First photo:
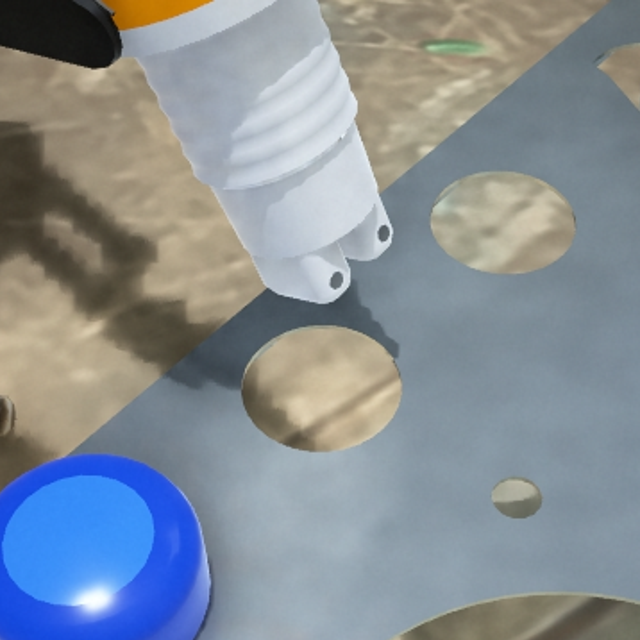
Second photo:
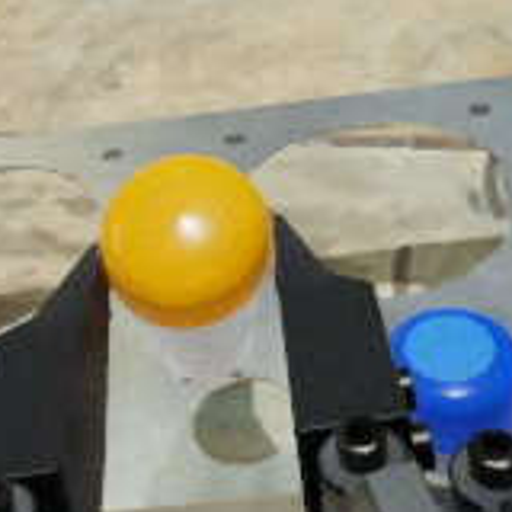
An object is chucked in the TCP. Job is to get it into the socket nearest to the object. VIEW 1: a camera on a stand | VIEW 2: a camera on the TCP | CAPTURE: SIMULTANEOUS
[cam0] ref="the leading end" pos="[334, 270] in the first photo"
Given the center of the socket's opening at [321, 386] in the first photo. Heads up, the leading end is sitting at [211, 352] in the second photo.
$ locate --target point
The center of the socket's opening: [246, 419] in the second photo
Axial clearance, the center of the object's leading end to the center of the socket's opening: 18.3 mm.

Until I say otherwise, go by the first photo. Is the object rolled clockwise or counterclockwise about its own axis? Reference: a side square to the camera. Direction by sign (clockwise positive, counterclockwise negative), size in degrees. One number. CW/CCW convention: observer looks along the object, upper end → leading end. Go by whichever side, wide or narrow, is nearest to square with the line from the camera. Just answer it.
-36

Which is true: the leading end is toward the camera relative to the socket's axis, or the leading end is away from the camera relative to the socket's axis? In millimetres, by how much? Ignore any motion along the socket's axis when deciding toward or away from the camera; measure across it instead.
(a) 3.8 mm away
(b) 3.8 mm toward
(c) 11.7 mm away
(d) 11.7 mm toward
a

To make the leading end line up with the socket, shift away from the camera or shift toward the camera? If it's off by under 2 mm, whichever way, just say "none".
toward

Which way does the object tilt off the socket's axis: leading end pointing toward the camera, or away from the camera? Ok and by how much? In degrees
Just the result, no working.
14 degrees toward

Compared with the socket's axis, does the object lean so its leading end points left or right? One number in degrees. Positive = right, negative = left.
20

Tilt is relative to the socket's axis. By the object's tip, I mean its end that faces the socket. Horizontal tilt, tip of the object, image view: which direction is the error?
Right
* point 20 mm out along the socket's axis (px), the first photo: [317, 284]
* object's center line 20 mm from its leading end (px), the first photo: [272, 132]
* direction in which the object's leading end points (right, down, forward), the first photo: [0.36, 0.71, 0.60]
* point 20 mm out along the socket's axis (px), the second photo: [231, 339]
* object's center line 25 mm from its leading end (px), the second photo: [197, 292]
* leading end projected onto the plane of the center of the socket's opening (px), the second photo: [225, 425]
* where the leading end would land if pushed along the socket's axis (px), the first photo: [336, 364]
